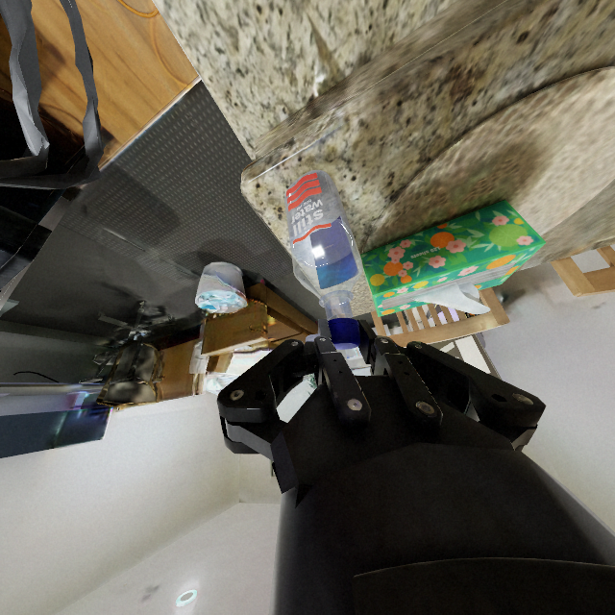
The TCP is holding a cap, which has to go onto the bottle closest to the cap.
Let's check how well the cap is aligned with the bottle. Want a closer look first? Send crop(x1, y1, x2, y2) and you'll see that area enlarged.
crop(290, 270, 390, 370)
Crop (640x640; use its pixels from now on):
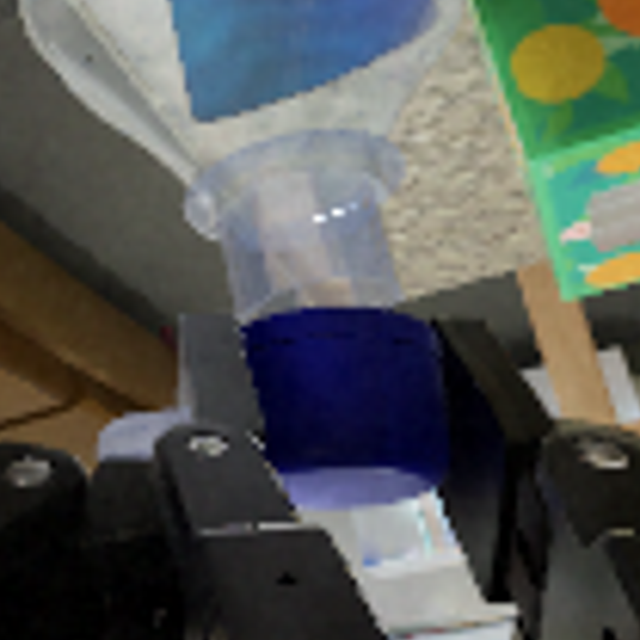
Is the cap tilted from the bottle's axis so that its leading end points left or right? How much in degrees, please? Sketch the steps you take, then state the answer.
Leading end at [330, 344]
20 mm back along its center line: [339, 485]
If it were straight, that would be at [363, 483]
The difference has a component of 24.3 px left
At about 7.62 px/mm, that's 24.3 / 7.62 = 3.2 mm
Its tail end leans asin(3.2 / 20) = 9° that way, so its leading end points right
So: 9 degrees right
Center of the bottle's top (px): [321, 308]
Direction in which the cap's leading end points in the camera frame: [0.02, -0.90, 0.43]
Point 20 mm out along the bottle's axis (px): [353, 446]
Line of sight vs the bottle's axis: 69 degrees
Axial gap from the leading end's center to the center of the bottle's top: 4.5 mm
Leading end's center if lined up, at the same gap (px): [328, 338]
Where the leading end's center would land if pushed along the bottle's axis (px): [323, 314]
